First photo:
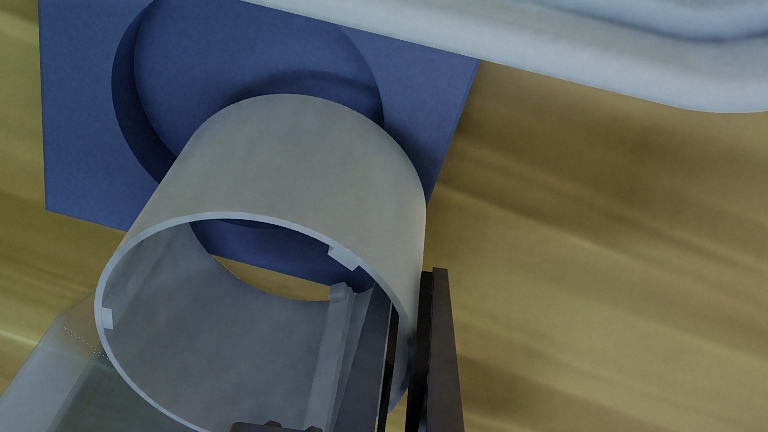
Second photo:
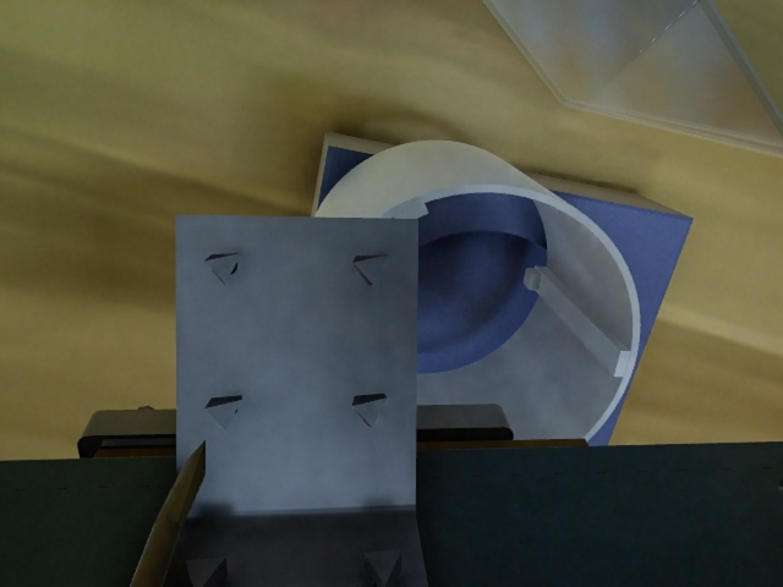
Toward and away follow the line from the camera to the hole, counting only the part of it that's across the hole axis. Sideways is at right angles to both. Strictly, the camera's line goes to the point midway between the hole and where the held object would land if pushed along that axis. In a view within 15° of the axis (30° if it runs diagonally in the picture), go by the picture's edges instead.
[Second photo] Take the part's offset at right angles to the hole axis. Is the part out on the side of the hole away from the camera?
No
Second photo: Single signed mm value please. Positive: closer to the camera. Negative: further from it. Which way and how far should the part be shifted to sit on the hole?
-34.7
